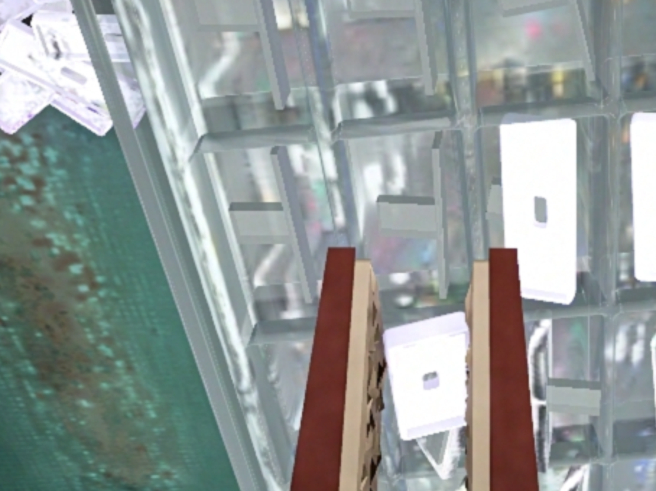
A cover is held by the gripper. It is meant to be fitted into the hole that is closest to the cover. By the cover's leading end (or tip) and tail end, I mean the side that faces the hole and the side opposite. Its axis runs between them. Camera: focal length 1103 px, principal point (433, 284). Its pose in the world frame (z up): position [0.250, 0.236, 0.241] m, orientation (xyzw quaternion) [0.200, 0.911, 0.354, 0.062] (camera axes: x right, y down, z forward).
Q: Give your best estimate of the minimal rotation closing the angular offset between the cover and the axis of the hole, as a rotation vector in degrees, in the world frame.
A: [22, 4, 0]
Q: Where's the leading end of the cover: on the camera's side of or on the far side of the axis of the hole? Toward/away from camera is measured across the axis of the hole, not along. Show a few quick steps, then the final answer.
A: Leading end at (428, 371), hole at (409, 236)
Gap along the axis ≈ 29.8 mm
Pushed straight in, it lands at (424, 245)
Its miss has a component of 9.2 px away from the camera
Scale that way ≈ 4.5 px/mm
Offset = 9.2 / 4.5 = 2.0 mm
So: Far side
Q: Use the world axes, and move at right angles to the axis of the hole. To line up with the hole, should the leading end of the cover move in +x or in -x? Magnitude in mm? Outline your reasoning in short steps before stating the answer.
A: Move right ≈ -2.5 mm, along [-0.92, 0.40, 0.00]
Move away from the camera ≈ -2.1 mm, along [0.40, 0.92, 0.00]
x: -2.5 × -0.92 + -2.1 × 0.4 = 1.5 mm
So: +x, 1.5 mm
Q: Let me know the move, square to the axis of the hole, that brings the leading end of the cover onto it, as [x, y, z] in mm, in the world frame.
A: [1.4, -2.9, 0.0]
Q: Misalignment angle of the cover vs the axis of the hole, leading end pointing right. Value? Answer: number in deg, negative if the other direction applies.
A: -13
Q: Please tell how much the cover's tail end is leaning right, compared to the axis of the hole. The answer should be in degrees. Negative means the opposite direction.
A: 13
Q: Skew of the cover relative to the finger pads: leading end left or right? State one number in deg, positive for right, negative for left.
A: -16
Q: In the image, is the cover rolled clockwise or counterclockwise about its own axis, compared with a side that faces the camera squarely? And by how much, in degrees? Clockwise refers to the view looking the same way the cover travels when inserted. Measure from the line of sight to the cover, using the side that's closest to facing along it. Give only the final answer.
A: Clockwise, 4°
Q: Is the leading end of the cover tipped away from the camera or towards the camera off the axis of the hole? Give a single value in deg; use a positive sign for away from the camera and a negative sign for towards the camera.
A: -19
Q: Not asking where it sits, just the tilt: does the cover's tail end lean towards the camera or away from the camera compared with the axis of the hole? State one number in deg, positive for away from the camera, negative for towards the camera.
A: 19
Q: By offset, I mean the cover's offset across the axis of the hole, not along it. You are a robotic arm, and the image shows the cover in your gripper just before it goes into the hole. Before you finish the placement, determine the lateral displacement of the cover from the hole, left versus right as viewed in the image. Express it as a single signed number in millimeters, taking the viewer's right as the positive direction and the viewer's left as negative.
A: +2.5 mm
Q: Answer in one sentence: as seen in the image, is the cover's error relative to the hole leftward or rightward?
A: Its error is rightward.
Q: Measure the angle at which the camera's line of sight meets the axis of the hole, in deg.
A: 40°
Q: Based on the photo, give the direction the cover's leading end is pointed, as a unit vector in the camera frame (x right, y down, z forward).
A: [-0.25, -0.85, 0.47]
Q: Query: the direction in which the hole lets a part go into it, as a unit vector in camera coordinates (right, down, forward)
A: [-0.03, -0.67, 0.74]
